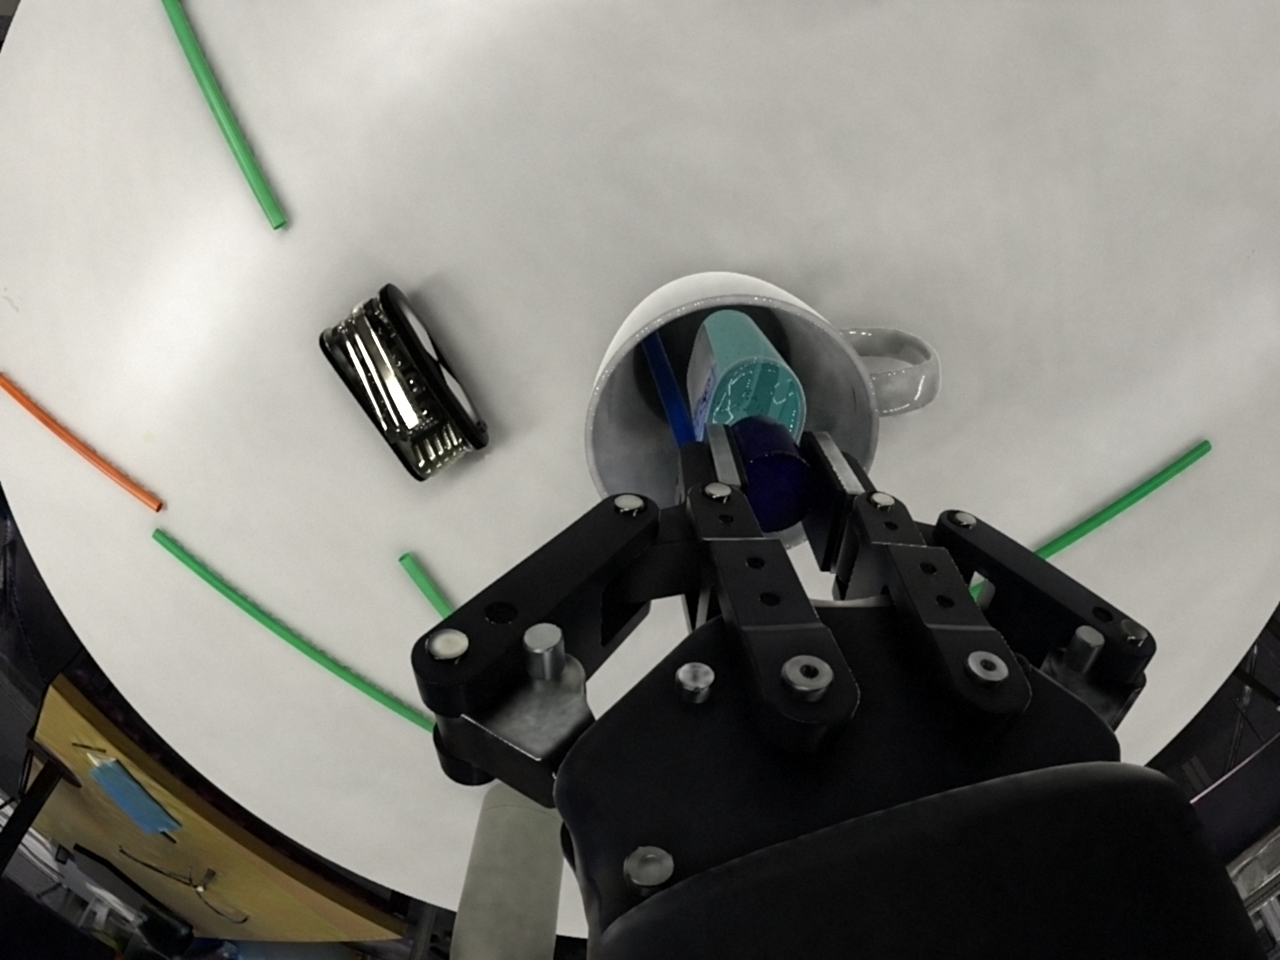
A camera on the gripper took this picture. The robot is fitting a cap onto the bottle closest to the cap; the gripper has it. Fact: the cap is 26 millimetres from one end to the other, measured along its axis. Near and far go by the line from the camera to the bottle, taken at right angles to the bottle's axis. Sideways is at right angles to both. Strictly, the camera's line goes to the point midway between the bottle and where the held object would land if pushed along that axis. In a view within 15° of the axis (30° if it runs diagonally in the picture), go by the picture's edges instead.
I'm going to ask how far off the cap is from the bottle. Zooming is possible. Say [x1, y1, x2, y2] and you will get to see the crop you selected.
[650, 350, 830, 530]
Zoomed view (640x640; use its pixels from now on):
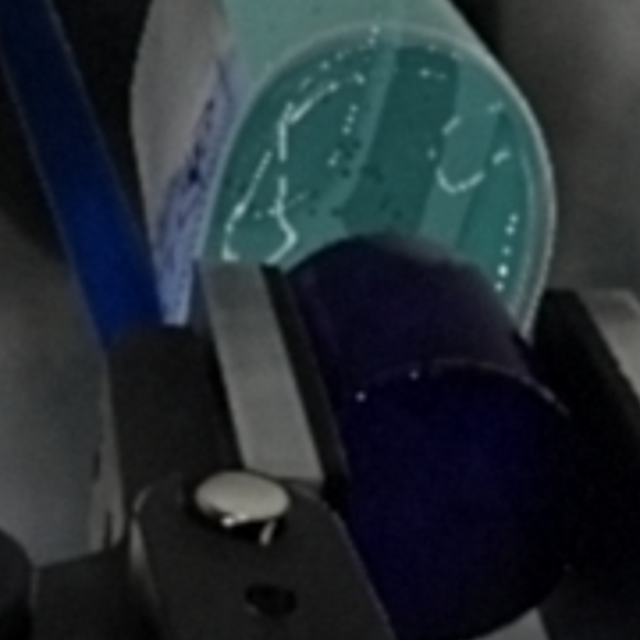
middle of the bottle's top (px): (377, 336)
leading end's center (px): (378, 359)
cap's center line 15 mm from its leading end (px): (410, 443)
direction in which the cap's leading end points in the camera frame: [0.01, -0.46, 0.89]
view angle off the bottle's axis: 26 degrees
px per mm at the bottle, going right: 11.5
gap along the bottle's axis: 12.5 mm
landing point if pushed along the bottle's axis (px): (356, 298)
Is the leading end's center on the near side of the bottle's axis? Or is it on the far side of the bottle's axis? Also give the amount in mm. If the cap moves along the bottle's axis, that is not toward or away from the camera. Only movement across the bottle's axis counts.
4.1 mm to the near side
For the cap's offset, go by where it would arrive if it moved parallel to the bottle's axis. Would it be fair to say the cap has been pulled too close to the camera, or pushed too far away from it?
pulled
